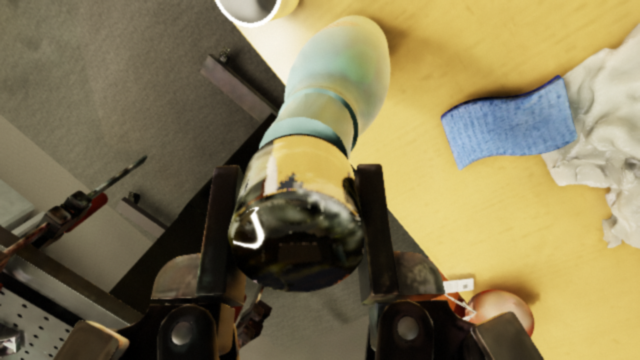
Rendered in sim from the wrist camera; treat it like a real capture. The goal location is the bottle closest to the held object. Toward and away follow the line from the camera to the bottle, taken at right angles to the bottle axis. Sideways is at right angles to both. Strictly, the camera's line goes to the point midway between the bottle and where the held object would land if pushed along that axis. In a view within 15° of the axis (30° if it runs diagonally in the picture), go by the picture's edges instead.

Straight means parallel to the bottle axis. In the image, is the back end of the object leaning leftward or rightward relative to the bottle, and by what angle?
Rightward, 13°
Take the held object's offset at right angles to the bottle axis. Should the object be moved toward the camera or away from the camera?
toward the camera
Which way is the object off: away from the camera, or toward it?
away
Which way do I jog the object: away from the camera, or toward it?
toward
